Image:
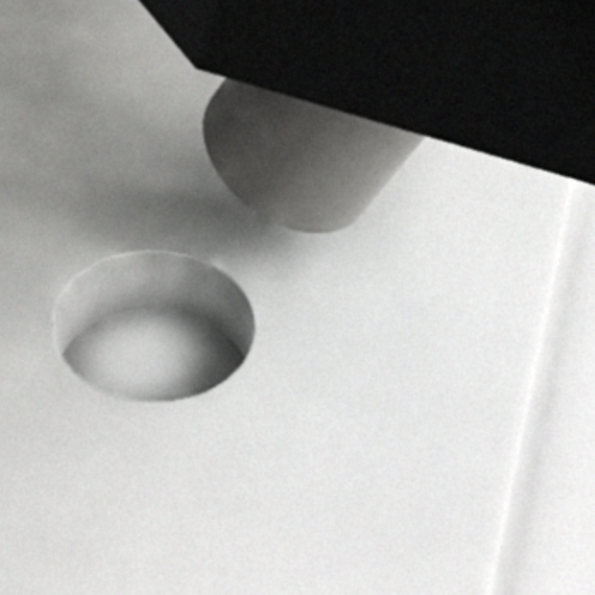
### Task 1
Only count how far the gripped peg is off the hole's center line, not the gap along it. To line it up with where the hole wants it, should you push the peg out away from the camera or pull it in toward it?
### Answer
Pull in
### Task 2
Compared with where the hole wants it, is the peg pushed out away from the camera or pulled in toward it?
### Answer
Pushed out
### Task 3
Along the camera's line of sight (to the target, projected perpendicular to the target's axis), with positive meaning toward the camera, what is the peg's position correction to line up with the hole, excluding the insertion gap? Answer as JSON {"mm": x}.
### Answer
{"mm": 9.4}
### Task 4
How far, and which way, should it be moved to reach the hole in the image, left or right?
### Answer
10.7 mm left
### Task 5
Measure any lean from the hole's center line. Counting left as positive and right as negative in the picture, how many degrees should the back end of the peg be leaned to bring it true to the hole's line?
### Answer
25°
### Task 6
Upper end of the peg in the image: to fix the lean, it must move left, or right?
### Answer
left
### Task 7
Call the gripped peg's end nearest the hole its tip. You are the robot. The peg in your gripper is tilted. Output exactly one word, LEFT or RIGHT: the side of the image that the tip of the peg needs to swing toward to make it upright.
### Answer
RIGHT
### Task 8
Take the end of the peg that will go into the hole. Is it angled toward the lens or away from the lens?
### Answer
Away from the lens
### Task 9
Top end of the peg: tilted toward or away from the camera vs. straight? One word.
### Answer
toward
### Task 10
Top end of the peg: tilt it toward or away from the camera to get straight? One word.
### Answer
away
